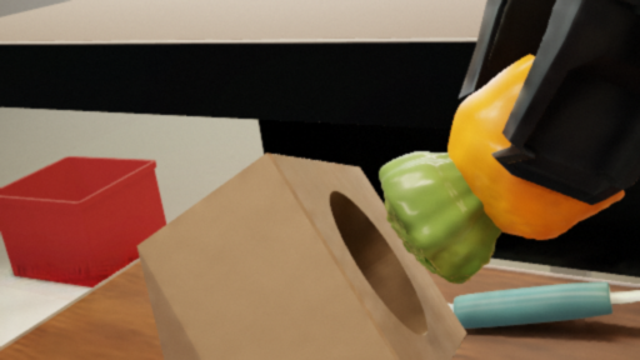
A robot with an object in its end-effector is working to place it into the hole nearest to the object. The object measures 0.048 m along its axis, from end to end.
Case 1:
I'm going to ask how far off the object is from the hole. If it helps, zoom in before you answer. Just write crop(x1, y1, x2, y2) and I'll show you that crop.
crop(320, 80, 600, 360)
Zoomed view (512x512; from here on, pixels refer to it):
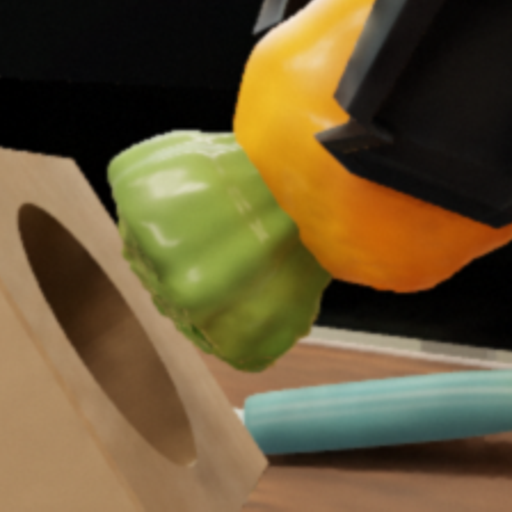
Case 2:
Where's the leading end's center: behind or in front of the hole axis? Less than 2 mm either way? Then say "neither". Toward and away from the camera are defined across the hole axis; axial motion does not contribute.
Behind
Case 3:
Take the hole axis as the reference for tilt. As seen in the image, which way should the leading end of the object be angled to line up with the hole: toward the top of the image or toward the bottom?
bottom
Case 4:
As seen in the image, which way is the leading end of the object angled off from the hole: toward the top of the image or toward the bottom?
top
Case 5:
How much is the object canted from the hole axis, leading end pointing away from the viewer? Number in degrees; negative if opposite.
-2
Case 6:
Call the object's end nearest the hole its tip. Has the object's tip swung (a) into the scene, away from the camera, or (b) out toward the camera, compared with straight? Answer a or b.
b
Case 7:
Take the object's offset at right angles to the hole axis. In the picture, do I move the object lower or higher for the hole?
Move it lower in the picture.
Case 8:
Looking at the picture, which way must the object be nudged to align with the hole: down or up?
Down
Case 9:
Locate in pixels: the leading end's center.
(145, 286)
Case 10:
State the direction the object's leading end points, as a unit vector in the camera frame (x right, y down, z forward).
[-0.82, 0.53, 0.21]
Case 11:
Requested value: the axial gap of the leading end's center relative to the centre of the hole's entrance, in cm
0.6 cm
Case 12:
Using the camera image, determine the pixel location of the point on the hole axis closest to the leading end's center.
(150, 305)
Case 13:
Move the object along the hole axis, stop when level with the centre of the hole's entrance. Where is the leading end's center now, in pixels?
(105, 312)
